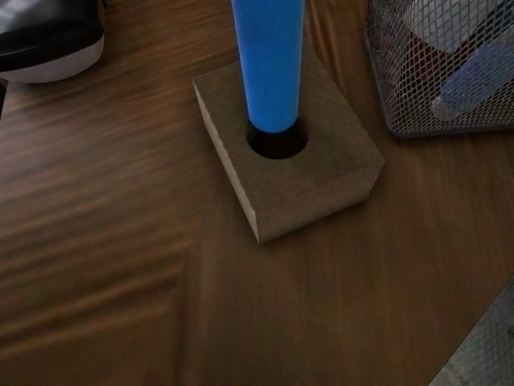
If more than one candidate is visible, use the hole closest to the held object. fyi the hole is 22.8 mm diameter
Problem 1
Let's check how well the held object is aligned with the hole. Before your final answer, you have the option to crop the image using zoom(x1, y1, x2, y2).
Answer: zoom(150, 10, 390, 250)
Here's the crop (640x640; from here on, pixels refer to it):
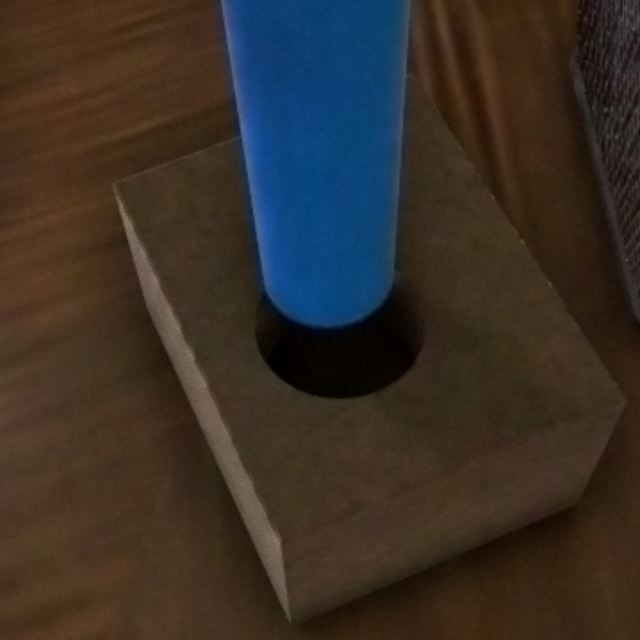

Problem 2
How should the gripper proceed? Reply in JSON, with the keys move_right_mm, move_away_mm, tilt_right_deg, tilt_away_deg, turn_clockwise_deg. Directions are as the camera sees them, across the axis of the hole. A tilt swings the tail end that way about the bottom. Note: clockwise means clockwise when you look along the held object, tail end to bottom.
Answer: {"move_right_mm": 1.5, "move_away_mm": -5.1, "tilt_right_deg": 1, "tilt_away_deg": 0, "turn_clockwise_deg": 0}
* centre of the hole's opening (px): [340, 323]
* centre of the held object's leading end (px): [328, 273]
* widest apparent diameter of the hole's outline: 171 px
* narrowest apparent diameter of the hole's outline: 145 px
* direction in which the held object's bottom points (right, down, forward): [0.06, 0.41, 0.91]
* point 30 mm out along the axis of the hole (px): [339, 170]
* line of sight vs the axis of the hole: 33°
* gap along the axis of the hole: 4 mm
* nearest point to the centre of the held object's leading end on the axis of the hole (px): [340, 305]
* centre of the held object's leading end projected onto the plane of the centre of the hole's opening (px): [328, 291]
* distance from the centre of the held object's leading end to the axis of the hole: 5 mm
